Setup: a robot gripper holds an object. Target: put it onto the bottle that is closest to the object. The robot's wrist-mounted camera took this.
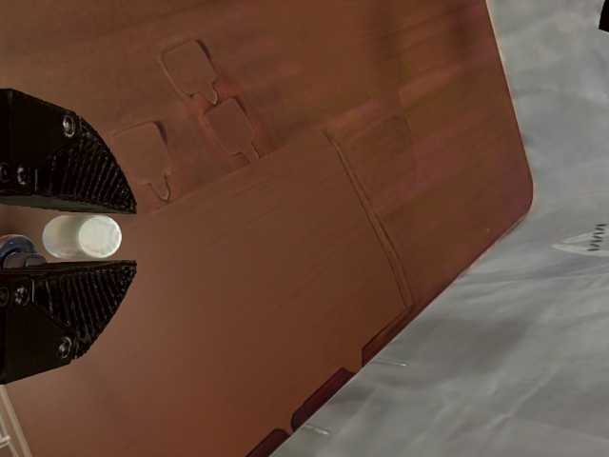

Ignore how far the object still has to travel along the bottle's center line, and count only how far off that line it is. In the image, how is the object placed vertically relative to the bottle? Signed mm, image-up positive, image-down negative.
+14 mm
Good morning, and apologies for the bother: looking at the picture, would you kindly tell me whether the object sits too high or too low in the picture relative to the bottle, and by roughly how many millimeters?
Too high, by 14 mm
